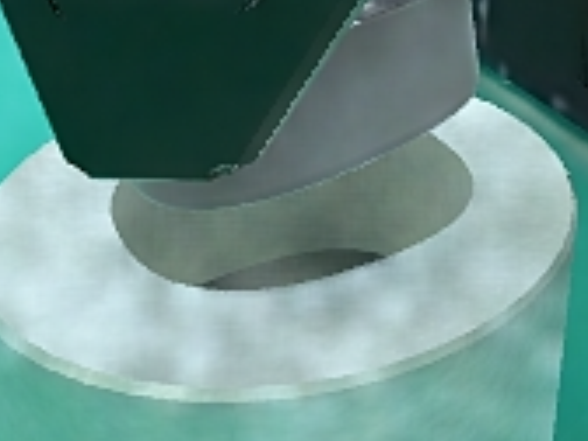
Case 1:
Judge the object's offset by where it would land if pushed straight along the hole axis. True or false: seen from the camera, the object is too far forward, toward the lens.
True
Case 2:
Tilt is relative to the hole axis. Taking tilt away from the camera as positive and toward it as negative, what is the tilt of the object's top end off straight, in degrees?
+7°
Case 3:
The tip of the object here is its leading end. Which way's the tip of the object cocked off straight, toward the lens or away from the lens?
Toward
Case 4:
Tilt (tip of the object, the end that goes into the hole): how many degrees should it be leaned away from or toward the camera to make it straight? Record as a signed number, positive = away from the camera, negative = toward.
7°
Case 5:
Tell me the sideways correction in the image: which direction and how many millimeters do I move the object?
Left, 0.8 mm
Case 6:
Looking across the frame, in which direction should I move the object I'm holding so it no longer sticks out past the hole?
To the left.
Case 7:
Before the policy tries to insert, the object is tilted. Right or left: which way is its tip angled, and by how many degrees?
Right, 14 degrees
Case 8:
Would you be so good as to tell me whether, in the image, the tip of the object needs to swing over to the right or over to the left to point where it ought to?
It needs to swing 14° over to the left.
